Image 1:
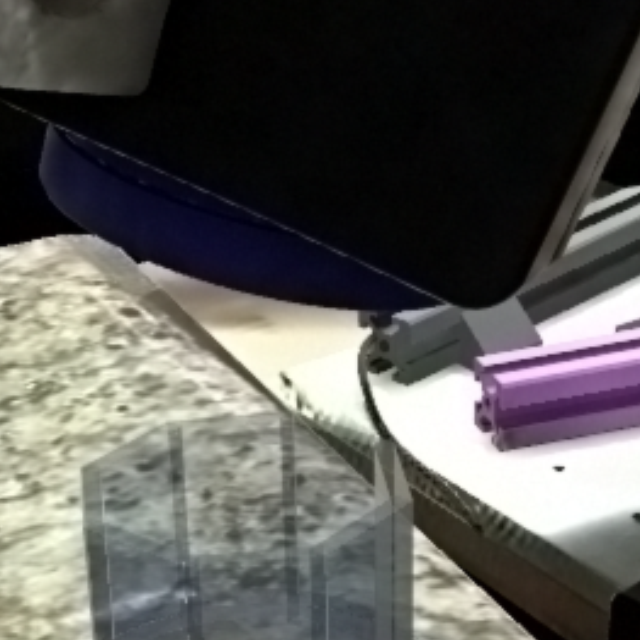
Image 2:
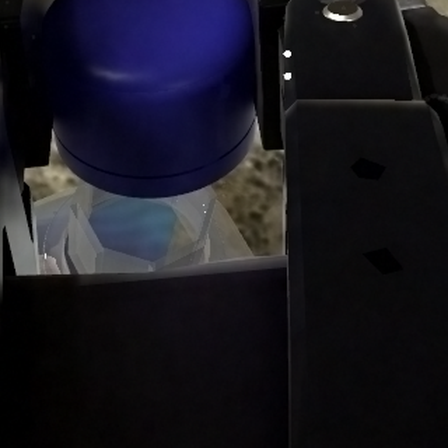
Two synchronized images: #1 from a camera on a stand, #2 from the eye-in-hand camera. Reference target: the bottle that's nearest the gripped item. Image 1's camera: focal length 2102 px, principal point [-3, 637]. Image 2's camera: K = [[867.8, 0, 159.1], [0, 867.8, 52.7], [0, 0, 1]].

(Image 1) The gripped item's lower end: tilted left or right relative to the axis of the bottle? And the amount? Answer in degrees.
16.5 deg left

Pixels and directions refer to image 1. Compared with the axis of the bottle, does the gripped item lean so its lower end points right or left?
left

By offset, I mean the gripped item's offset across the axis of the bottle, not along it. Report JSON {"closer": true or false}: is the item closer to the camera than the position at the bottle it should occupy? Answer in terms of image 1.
{"closer": true}

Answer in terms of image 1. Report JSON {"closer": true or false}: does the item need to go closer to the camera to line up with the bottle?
{"closer": false}

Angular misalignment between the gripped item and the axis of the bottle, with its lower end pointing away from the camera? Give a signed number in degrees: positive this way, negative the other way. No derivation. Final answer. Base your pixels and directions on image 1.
-1.9

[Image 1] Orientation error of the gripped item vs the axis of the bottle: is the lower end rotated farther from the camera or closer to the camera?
closer
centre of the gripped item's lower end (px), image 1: [260, 220]
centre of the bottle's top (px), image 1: [241, 483]
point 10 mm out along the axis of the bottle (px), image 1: [235, 349]
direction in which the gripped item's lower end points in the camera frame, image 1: [-0.19, 0.85, 0.49]
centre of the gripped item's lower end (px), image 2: [155, 124]
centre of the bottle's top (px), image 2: [144, 201]
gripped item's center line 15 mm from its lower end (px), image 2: [148, 42]
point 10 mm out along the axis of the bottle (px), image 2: [150, 169]
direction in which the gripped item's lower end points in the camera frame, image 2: [0.06, 0.79, 0.61]
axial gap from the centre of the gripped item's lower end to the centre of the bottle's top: 19.2 mm
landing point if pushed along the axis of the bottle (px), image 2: [143, 189]
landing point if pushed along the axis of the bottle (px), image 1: [270, 487]

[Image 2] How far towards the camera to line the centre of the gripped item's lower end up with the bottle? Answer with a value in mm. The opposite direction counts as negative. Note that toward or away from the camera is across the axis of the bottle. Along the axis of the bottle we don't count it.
2.1

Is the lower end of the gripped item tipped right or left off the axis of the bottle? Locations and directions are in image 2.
right
